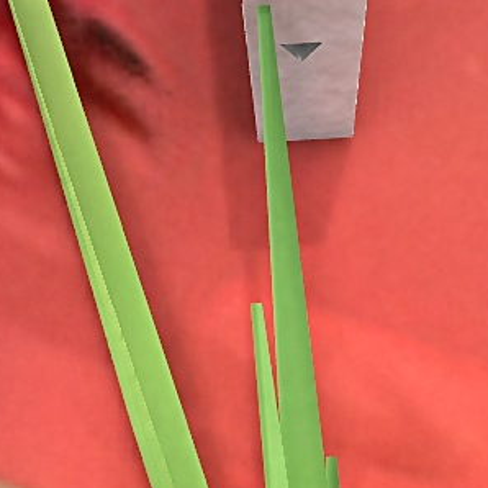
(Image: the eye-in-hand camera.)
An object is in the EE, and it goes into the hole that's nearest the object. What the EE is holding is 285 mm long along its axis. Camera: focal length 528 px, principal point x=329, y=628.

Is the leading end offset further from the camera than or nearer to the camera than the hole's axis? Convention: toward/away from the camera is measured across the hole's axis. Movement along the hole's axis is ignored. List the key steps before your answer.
Leading end at x=263, y=7, hole at x=301, y=52
Gap along the axis ≈ 0.5 mm
Pushed straight in, it lands at x=263, y=3
Its miss has a component of 52.4 px nearer to the camera
Scale that way ≈ 6.69 px/mm
Offset = 52.4 / 6.69 = 7.8 mm
Final answer: Nearer
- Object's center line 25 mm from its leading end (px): x=278, y=187
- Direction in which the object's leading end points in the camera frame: [-0.08, -1.00, -0.04]
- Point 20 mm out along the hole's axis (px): x=312, y=191
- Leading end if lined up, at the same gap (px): x=301, y=56
